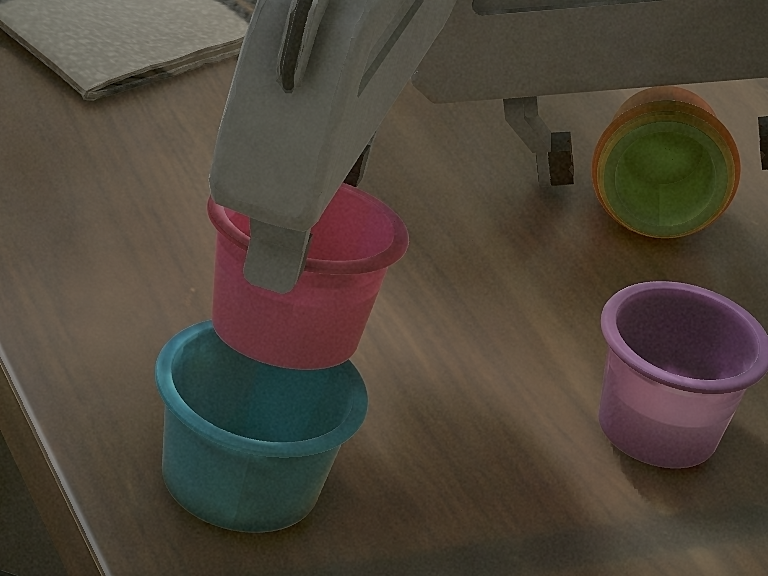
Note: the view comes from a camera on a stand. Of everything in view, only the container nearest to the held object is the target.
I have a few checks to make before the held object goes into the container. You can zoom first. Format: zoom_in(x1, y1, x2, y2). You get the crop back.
zoom_in(80, 236, 420, 576)
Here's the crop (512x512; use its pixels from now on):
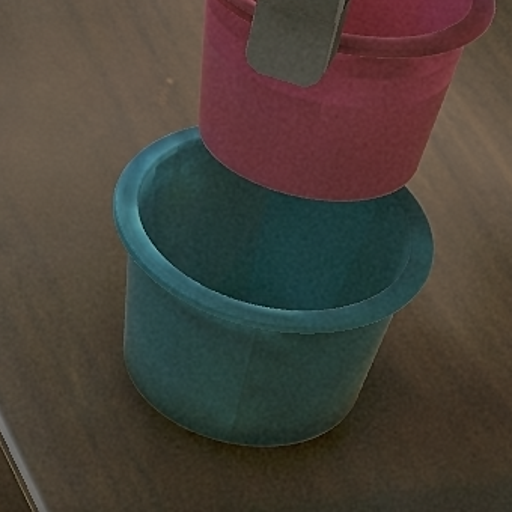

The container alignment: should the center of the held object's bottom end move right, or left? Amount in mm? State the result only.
left, 3.3 mm

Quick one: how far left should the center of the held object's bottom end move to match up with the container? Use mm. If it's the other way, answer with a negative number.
3.3

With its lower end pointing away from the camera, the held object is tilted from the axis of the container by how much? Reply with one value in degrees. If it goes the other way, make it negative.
-8.2

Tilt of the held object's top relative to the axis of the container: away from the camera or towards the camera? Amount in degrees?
away, 8.2°

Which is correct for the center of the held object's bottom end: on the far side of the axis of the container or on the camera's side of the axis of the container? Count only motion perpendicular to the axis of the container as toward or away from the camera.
far side

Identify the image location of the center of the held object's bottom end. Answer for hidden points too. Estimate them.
(307, 145)

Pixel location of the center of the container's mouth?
(275, 218)

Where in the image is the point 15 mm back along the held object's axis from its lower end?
(319, 90)

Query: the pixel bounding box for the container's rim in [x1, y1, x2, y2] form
[138, 131, 411, 309]

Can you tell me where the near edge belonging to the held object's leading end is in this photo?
(295, 198)

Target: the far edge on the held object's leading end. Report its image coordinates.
(319, 94)

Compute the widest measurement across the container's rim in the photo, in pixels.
279 px

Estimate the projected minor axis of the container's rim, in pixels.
170 px

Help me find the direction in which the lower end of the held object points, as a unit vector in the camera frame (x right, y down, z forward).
[-0.20, 0.87, 0.46]

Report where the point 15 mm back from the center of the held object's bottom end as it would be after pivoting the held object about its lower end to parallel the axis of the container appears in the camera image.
(319, 95)

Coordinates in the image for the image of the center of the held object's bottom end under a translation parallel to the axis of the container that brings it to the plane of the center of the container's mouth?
(302, 168)

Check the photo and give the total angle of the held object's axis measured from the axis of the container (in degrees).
8.3°

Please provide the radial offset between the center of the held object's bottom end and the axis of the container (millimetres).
21.1 mm
